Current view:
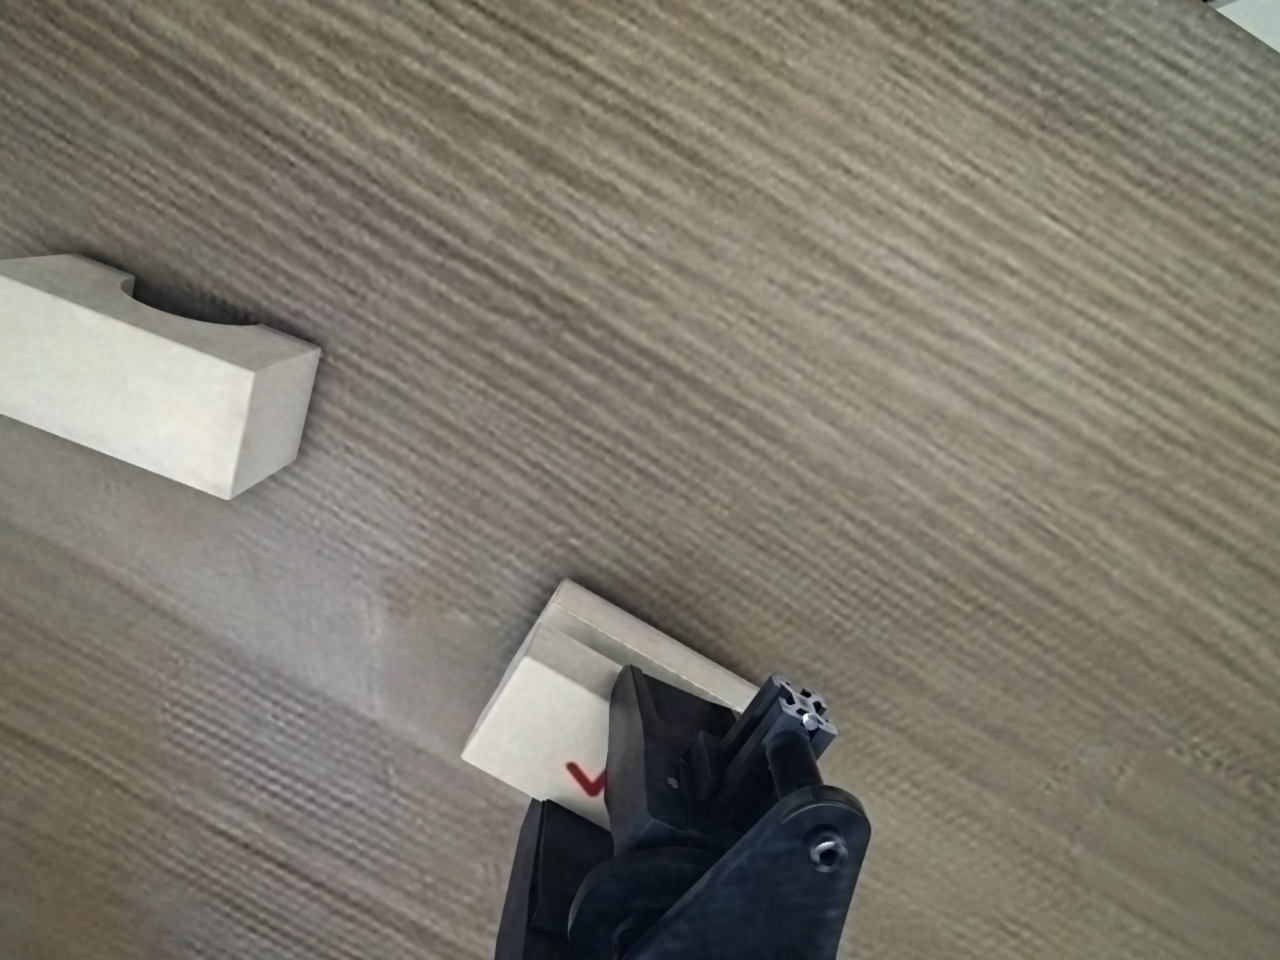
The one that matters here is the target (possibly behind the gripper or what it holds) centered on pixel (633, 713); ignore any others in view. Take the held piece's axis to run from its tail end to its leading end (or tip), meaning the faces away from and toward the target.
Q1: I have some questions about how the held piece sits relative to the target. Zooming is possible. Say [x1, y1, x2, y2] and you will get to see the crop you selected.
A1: [350, 380, 930, 960]
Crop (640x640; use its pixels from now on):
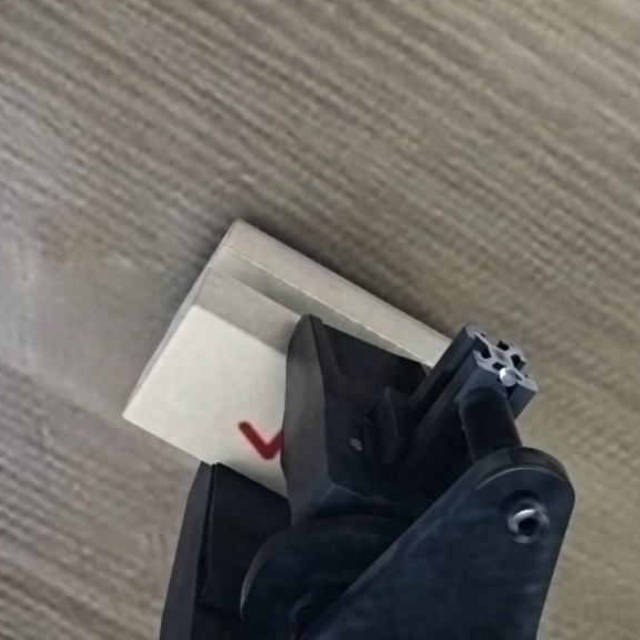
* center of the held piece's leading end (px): (306, 392)
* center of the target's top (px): (313, 368)
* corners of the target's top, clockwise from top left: (221, 242), (475, 388), (399, 486), (156, 349)
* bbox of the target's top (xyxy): [156, 242, 475, 486]
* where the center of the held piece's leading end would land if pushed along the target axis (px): (314, 357)

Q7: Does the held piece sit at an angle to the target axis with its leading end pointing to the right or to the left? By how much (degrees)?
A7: 1 degree left

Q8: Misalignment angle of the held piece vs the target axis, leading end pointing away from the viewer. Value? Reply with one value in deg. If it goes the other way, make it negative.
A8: -1

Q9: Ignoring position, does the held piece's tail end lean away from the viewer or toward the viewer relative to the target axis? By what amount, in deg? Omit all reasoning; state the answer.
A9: 1 degree away

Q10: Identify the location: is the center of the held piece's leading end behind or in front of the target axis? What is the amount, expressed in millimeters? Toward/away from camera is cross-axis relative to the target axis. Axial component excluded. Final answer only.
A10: 2.8 mm in front
